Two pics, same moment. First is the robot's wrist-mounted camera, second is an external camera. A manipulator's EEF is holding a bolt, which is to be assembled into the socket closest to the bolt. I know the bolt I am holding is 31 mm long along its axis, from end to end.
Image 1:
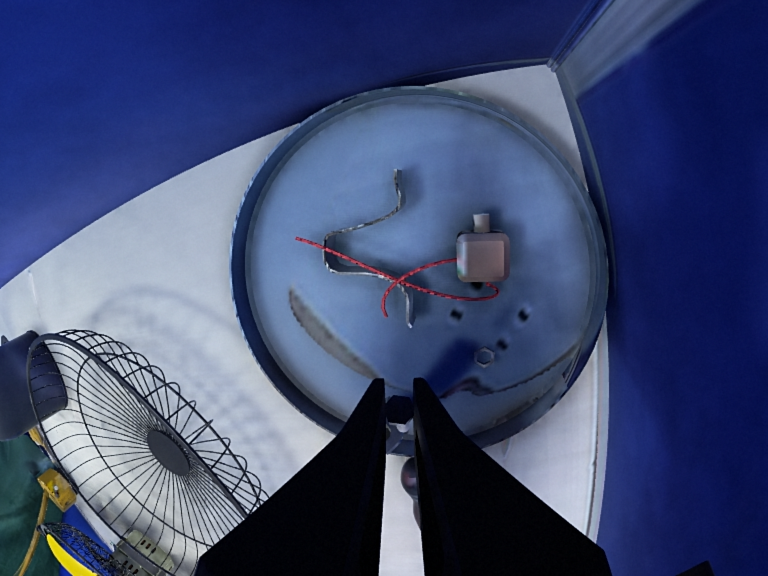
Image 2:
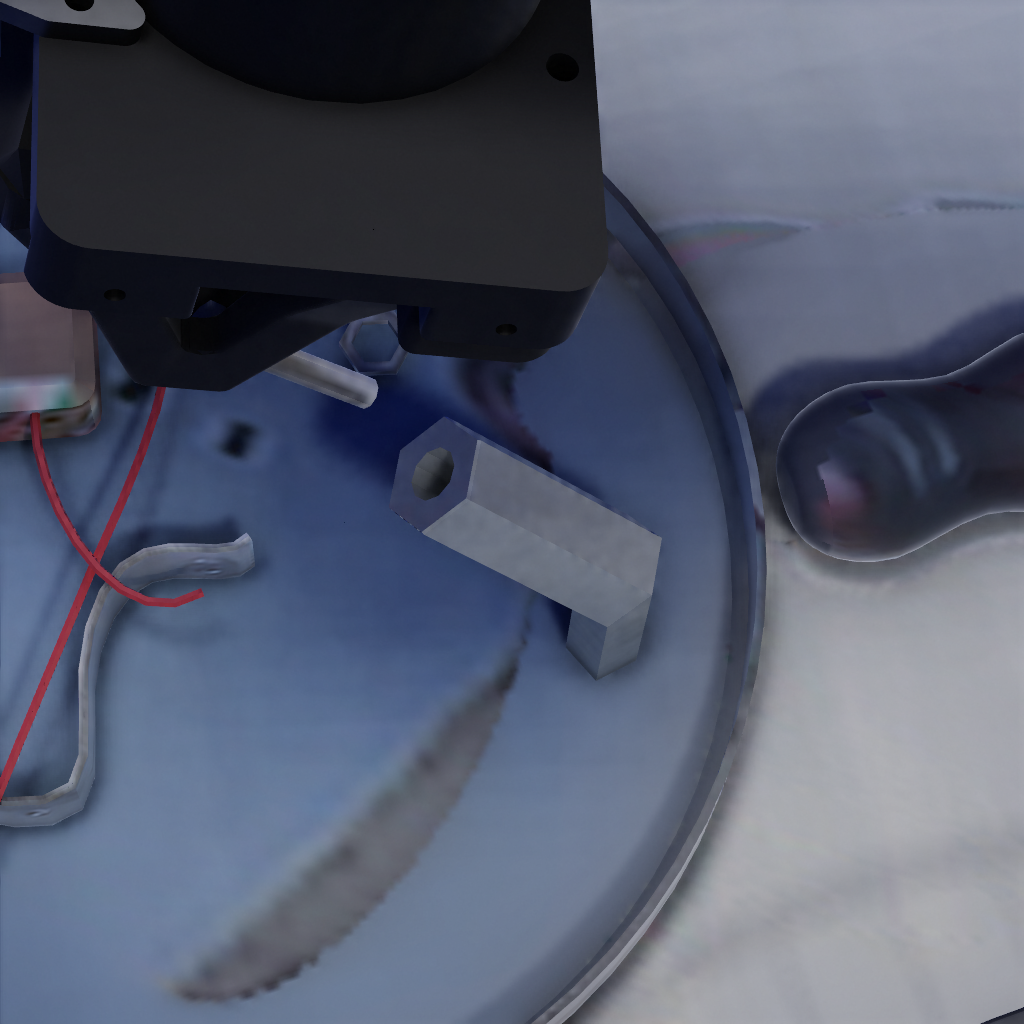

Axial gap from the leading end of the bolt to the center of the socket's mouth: 12.6 mm
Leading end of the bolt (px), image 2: (367, 393)
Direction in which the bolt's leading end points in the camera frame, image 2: [0.71, 0.26, 0.65]
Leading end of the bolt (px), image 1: (403, 426)
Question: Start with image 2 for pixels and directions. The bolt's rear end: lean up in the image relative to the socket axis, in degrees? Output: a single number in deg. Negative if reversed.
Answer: -6
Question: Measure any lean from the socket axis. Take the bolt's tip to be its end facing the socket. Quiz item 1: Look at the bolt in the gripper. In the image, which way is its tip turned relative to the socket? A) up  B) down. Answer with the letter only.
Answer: A
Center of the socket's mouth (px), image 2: (432, 473)
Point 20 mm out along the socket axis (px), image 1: (378, 428)
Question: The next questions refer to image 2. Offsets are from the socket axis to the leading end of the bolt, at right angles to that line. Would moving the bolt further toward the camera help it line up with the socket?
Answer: Yes
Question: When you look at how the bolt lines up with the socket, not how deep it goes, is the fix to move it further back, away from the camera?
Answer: No
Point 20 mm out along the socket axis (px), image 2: (339, 425)
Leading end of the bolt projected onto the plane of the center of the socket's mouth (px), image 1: (402, 429)
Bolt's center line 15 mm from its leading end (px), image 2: (290, 363)
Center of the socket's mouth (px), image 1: (380, 432)
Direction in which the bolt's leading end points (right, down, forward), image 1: [0.09, 0.52, 0.85]
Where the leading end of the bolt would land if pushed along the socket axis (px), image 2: (424, 424)
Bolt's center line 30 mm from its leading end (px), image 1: (399, 410)
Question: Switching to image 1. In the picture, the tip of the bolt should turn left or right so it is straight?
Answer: left
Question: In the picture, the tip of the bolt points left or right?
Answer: right
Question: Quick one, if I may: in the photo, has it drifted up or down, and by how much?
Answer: Up, 1.3 mm
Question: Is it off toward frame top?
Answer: Yes
